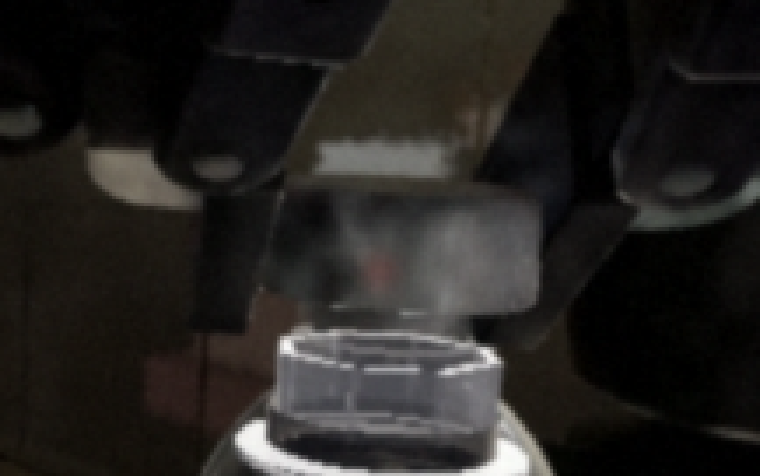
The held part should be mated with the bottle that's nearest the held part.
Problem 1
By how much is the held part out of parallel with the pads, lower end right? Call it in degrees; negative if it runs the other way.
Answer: 0

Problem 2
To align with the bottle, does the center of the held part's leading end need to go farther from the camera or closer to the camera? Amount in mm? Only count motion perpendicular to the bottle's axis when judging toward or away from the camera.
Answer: 0.1 mm closer

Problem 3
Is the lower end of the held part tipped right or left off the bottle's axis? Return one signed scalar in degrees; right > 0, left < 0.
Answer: -1

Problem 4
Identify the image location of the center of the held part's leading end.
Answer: x=390, y=291

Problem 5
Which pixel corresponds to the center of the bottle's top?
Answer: x=386, y=349

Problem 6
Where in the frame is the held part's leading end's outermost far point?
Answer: x=392, y=272

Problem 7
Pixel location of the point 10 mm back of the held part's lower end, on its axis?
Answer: x=399, y=197

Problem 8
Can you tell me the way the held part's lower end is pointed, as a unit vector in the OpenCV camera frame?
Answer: [-0.04, 0.97, 0.25]

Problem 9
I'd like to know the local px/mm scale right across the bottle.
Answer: 9.4

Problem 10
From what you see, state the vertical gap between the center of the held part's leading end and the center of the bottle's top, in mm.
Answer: 6.4

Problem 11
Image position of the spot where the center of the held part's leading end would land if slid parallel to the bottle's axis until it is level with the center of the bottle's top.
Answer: x=385, y=349

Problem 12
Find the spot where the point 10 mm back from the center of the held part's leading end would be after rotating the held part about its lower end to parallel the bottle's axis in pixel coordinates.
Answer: x=398, y=197

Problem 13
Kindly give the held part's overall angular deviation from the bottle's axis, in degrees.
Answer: 1
